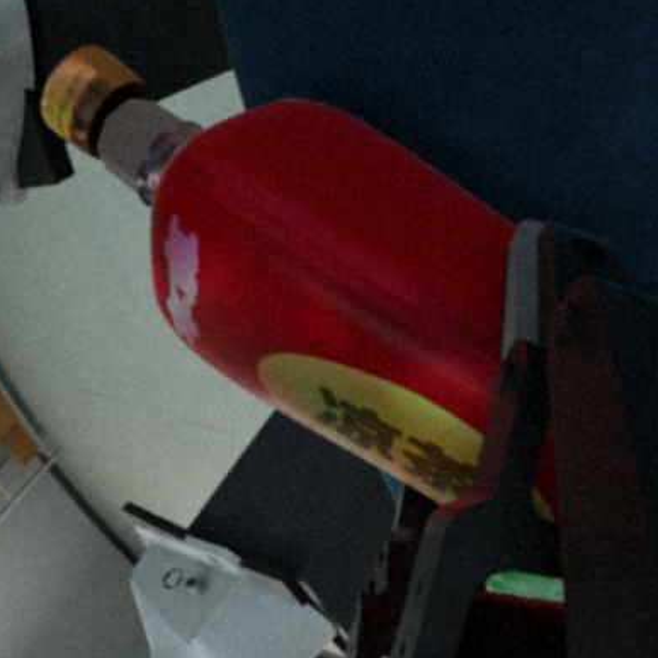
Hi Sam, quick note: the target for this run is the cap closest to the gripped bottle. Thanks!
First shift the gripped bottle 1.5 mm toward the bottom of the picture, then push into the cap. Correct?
Not yet. That move goes the wrong way. Tilt the gripped bottle's back end 10 deg further from the camera, pivoting on its leading end. Move the gripped bottle 1.5 mm toward the top of the picture. Then slide it straight in.
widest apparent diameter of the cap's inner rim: 85 px
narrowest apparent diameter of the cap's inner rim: 45 px
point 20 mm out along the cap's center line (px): [161, 152]
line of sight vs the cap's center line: 55 deg
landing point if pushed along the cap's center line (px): [116, 124]
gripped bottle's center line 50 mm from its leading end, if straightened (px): [248, 222]
